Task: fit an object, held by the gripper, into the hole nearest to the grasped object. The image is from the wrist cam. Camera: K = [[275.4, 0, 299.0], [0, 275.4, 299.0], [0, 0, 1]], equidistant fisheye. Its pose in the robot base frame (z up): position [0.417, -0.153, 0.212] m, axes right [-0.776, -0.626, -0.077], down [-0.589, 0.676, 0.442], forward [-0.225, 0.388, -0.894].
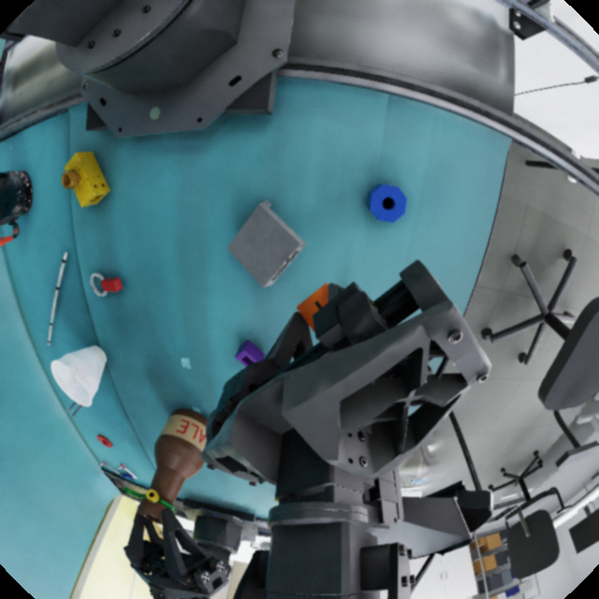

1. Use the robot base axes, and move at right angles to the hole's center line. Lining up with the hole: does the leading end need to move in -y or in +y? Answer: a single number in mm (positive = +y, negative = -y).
-0.7

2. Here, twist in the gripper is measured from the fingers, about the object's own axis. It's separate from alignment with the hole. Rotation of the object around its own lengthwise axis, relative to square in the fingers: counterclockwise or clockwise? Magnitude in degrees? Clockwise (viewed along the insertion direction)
Clockwise, 7°

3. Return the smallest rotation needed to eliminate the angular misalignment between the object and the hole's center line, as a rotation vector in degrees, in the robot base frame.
[3, -2, 6]

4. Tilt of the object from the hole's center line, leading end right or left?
Right

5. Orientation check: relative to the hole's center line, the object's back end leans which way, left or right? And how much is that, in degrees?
Left, 7°

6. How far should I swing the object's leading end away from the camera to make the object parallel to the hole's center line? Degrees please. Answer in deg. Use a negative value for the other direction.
0

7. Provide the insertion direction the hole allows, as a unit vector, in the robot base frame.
[0.91, 0.00, -0.40]

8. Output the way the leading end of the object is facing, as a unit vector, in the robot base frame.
[0.89, -0.11, -0.43]

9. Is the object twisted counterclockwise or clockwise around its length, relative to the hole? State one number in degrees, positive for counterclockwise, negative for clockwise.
-8

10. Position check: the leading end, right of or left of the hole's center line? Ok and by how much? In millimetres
Left, 0.6 mm

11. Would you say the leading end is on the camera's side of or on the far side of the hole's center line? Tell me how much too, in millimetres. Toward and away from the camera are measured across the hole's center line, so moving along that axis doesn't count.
Hard to tell from this view: somewhere between 2.0 mm to the camera's side and 10.0 mm to the far side. I'd look again from closer, or from another side.

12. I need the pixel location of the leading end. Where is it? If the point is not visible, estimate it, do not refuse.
[311, 295]

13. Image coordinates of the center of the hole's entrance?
[284, 266]

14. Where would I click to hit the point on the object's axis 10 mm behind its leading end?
[319, 305]

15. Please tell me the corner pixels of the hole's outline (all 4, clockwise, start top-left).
[296, 250], [299, 250], [274, 280], [271, 280]

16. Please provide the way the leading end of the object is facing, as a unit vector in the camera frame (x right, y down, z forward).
[-0.59, -0.79, 0.14]

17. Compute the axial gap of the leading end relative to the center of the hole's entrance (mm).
30.3 mm

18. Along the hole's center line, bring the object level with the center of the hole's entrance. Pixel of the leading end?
[284, 266]
